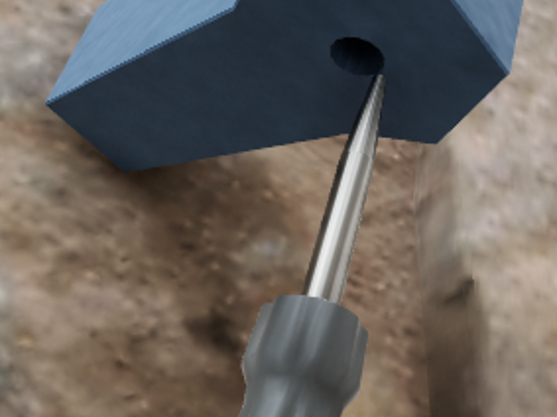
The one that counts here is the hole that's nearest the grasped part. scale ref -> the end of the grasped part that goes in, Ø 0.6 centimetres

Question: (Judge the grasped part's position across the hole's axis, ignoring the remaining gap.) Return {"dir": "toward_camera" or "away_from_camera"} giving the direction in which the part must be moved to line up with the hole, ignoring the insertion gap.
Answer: {"dir": "toward_camera"}

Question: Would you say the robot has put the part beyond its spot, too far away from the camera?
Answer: Yes

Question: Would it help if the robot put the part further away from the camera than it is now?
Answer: No

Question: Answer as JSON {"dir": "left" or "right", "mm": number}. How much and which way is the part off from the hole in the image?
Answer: {"dir": "right", "mm": 5.1}

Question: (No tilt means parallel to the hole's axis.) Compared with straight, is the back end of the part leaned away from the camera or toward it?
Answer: Toward the camera

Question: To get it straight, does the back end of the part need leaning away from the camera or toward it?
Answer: Away from the camera

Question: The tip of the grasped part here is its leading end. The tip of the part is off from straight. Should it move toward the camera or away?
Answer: toward
